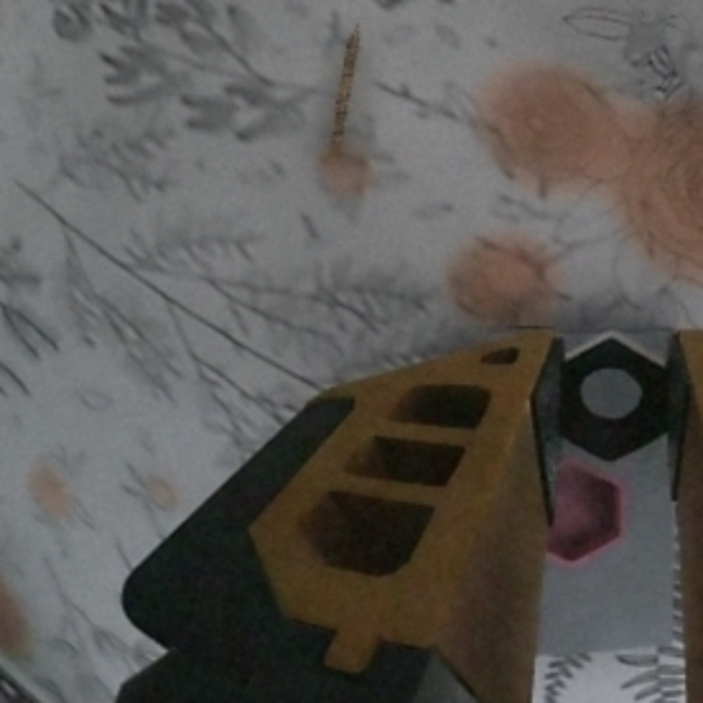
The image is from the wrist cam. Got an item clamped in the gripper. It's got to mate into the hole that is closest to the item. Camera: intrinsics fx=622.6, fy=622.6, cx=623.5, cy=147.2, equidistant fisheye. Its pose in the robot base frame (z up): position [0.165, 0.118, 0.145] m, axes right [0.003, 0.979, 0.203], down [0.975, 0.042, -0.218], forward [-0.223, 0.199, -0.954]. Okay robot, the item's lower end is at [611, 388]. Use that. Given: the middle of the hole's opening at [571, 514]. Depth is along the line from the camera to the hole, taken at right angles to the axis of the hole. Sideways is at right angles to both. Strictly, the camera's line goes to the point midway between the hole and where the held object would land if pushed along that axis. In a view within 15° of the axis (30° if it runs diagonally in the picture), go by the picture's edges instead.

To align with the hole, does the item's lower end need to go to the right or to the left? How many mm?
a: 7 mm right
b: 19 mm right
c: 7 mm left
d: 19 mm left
d
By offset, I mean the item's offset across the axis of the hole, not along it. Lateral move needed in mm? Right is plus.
-19 mm
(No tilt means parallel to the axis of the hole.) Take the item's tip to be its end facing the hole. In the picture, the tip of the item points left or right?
right
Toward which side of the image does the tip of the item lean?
Right
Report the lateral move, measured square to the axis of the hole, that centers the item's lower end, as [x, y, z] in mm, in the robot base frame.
[35.0, -3.0, 0.0]
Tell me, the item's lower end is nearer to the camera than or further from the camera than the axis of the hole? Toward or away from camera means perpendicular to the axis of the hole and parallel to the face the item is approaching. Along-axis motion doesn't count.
nearer
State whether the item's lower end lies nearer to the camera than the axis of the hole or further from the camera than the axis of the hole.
nearer
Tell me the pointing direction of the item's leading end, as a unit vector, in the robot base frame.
[-0.05, 0.21, -0.98]
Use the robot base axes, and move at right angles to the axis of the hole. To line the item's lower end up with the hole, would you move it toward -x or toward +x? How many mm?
+x, 35 mm
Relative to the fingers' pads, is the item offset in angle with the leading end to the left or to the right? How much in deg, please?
0°
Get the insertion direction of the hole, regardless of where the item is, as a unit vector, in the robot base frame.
[0.00, 0.00, -1.00]
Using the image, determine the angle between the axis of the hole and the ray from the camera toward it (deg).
22°
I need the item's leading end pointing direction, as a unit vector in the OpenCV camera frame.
[0.00, 0.17, 0.98]
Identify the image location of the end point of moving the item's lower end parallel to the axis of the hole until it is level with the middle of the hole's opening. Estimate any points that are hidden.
[583, 363]
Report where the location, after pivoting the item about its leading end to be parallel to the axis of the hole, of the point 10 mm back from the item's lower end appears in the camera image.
[624, 398]
